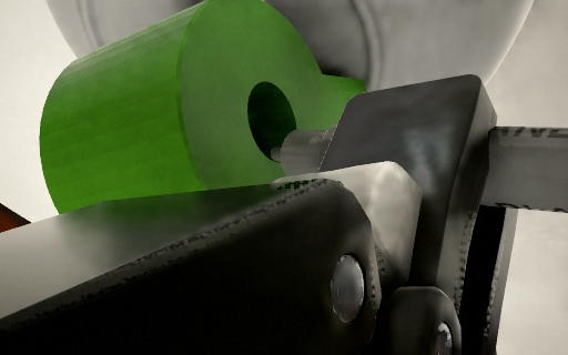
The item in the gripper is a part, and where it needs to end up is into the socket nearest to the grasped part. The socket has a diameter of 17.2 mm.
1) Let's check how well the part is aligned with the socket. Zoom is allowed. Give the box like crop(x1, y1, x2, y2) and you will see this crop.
crop(170, 0, 460, 290)
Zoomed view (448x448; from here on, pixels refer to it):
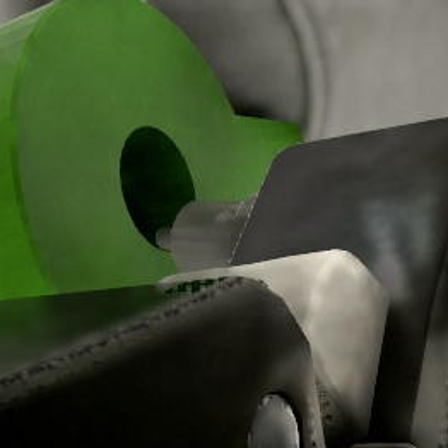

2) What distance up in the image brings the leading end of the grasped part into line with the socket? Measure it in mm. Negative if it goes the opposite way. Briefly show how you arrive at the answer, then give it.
Leading end at (158, 238), socket at (159, 188)
Gap along the axis ≈ 3.3 mm
Pushed straight in, it lands at (137, 243)
Its miss has a component of 47.0 px down in the image
Scale that way ≈ 7.65 px/mm
Offset = 47.0 / 7.65 = 6.1 mm
Answer: 6.1

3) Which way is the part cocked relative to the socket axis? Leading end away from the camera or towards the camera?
away

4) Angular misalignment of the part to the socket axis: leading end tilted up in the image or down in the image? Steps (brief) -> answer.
Leading end at (158, 238)
10 mm back along its center line: (218, 241)
If it were straight, that would be at (224, 222)
The difference has a component of 16.7 px down in the image
At about 8.39 px/mm, that's 16.7 / 8.39 = 2.0 mm
Its back end leans asin(2.0 / 10) = 12° that way, so its leading end points up in the image
Answer: up

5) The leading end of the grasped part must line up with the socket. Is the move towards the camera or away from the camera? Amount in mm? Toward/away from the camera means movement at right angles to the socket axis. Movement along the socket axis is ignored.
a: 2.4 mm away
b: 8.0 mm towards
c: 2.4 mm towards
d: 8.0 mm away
d

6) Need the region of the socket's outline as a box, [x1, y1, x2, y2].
[120, 126, 196, 251]

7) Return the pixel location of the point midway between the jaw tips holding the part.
(415, 211)

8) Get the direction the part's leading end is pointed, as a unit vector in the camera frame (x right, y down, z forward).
[-0.73, -0.07, 0.68]

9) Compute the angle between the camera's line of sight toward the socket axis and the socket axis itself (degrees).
56°

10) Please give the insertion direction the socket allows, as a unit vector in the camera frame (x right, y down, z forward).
[-0.81, 0.17, 0.56]

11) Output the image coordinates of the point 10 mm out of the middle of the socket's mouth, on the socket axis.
(222, 171)
